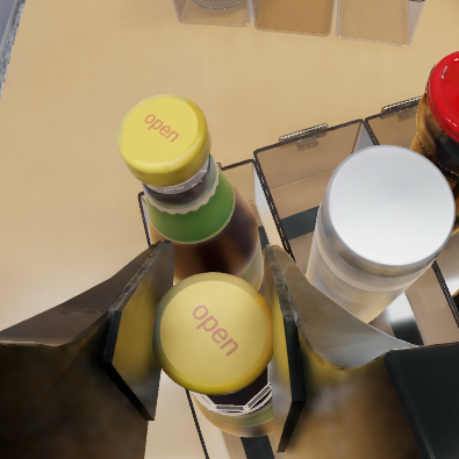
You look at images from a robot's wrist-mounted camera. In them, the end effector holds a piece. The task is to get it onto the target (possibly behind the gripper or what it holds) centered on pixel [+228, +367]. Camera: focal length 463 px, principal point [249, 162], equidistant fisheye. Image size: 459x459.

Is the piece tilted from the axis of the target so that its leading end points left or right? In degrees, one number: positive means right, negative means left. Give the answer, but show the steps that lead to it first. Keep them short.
Leading end at [214, 338]
10 mm back along its center line: [213, 333]
If it were straight, that would be at [209, 333]
The difference has a component of 3.4 px right
At about 3.82 px/mm, that's 3.4 / 3.82 = 0.9 mm
Its back end leans asin(0.9 / 10) = 5° that way, so its leading end points left
Answer: -5
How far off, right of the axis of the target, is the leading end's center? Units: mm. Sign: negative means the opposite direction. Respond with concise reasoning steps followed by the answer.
Leading end at [214, 338], target at [228, 367]
Gap along the axis ≈ 2.3 mm
Pushed straight on, it lands at [216, 339]
Its miss has a component of 12.9 px left
Scale that way ≈ 3.52 px/mm
Offset = 12.9 / 3.52 = 3.7 mm
Answer: -3.7
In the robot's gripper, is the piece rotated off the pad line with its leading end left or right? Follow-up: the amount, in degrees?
0 degrees
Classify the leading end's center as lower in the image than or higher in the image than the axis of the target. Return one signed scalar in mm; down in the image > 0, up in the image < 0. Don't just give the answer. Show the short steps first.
Leading end at [214, 338], target at [228, 367]
Gap along the axis ≈ 2.3 mm
Pushed straight on, it lands at [216, 339]
Its miss has a component of 28.1 px up in the image
Scale that way ≈ 3.43 px/mm
Offset = 28.1 / 3.43 = 8.2 mm
Answer: -8.2
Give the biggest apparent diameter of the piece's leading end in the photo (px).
117
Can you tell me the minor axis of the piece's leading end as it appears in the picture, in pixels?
112
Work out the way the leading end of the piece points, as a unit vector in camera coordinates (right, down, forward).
[-0.03, 0.49, 0.87]
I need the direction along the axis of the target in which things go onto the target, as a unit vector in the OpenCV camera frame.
[0.06, 0.48, 0.87]
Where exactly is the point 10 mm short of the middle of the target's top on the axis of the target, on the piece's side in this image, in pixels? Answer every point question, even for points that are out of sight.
[224, 365]
